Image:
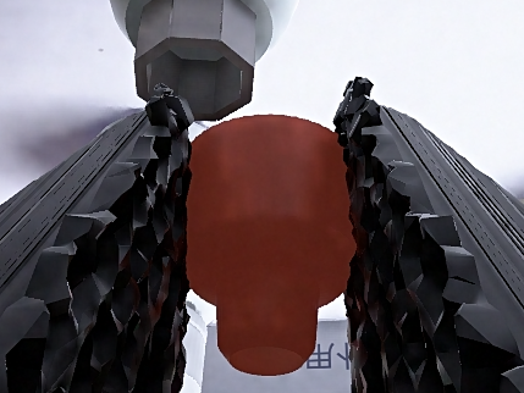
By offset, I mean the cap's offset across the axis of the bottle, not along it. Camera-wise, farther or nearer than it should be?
Farther
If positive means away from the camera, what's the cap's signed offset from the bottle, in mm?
+1.0 mm
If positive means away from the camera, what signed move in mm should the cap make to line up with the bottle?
-1.0 mm
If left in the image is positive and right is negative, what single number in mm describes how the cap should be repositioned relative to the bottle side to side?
+8.9 mm
